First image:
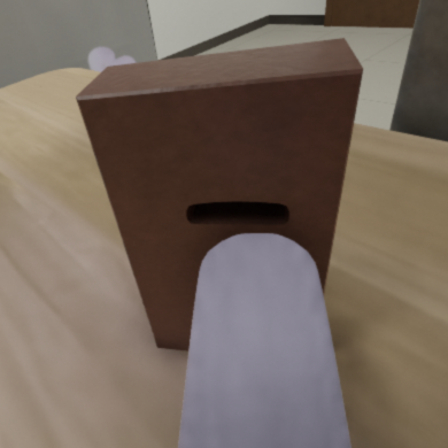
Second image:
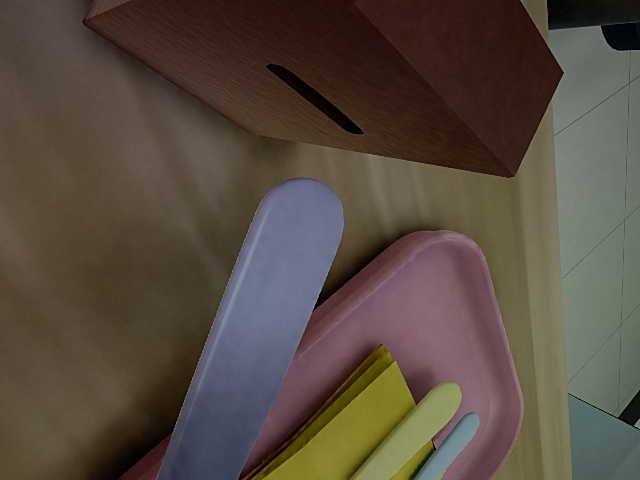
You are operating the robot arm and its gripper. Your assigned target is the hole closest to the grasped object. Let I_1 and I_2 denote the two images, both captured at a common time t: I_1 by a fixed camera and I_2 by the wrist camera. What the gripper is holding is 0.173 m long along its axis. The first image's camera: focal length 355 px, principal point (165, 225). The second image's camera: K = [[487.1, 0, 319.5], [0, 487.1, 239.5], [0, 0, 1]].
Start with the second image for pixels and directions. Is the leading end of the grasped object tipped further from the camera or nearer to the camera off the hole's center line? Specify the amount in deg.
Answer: further, 3 degrees
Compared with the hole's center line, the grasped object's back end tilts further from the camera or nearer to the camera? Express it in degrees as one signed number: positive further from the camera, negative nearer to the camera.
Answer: -3
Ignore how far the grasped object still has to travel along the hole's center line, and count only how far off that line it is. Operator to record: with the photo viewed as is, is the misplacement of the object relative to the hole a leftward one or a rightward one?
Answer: Rightward
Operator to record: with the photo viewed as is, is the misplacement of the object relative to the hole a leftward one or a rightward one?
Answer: Rightward
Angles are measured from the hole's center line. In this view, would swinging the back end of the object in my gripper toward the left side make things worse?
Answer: No
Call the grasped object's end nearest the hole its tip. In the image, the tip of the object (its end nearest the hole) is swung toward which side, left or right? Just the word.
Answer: left
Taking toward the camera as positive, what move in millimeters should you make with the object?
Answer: -0.9 mm
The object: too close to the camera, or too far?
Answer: Too close
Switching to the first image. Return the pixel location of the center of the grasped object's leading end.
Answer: (259, 236)
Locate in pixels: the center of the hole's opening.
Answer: (235, 213)
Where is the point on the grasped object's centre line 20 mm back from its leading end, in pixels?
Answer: (257, 319)
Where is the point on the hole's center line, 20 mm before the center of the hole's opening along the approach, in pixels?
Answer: (228, 278)
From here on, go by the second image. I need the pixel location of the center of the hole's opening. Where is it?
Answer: (319, 102)
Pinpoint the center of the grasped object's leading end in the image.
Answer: (323, 183)
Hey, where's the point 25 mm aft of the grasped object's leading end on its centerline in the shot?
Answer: (267, 310)
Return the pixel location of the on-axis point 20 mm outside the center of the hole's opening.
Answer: (271, 198)
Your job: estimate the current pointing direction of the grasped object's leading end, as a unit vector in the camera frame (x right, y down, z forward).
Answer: [0.39, -0.91, 0.10]
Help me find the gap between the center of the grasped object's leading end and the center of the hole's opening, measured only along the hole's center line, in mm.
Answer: 13.4 mm
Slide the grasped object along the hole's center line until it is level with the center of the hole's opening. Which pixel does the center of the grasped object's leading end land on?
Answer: (355, 119)
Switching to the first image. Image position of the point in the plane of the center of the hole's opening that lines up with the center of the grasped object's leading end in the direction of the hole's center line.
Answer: (260, 195)
